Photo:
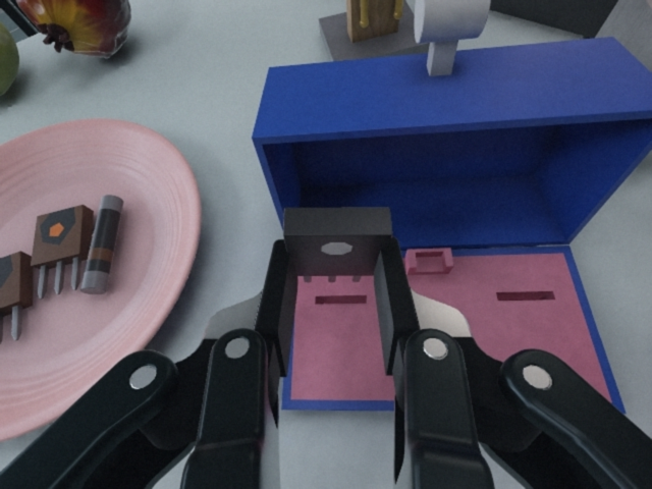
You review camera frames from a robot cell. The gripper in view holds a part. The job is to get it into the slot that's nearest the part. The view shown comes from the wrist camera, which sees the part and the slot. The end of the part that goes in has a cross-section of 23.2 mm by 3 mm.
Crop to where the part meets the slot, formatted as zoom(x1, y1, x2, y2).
zoom(280, 170, 420, 310)
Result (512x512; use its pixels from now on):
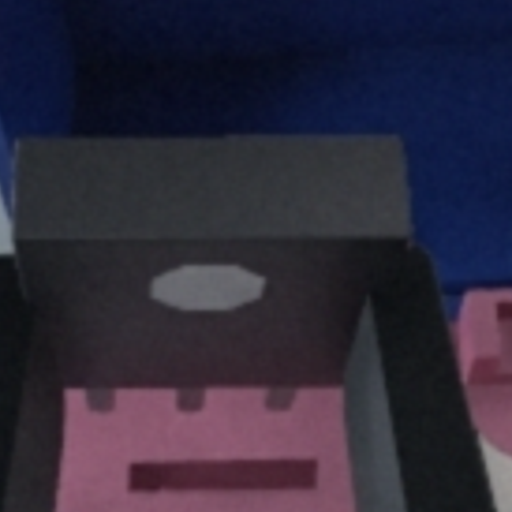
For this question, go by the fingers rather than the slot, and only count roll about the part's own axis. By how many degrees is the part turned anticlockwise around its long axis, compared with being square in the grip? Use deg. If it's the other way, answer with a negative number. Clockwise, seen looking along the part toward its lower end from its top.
+1.1
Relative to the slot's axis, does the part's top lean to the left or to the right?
right
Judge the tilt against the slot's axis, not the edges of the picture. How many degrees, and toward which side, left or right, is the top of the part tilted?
6.5 degrees, right
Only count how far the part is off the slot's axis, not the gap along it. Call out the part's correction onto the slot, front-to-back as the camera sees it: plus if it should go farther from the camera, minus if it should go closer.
-2.8 mm
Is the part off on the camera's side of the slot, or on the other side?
the other side
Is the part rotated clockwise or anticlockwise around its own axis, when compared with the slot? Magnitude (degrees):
anticlockwise, 1.3°
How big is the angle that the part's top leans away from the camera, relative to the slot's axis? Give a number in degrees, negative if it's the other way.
-2.3
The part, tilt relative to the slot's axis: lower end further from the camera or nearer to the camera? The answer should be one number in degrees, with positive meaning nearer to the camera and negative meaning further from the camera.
-2.3
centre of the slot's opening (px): [222, 475]
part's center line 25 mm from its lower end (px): [196, 328]
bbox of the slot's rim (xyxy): [127, 457, 318, 492]
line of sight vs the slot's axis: 16.0°
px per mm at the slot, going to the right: 7.7
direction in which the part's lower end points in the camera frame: [-0.02, 0.41, 0.91]
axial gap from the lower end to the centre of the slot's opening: 20.5 mm
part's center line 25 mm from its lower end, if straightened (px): [166, 325]
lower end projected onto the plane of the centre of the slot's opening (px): [201, 458]
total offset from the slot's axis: 3.5 mm
